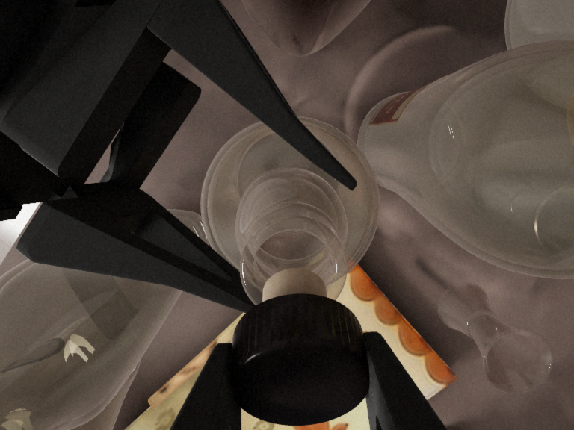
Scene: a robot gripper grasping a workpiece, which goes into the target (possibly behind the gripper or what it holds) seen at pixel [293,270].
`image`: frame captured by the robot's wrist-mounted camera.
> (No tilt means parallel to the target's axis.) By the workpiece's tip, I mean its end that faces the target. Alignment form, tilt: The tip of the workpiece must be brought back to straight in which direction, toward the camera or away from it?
The tip must be brought back 24° away from the camera.

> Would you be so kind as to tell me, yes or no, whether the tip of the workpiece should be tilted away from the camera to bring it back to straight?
Yes
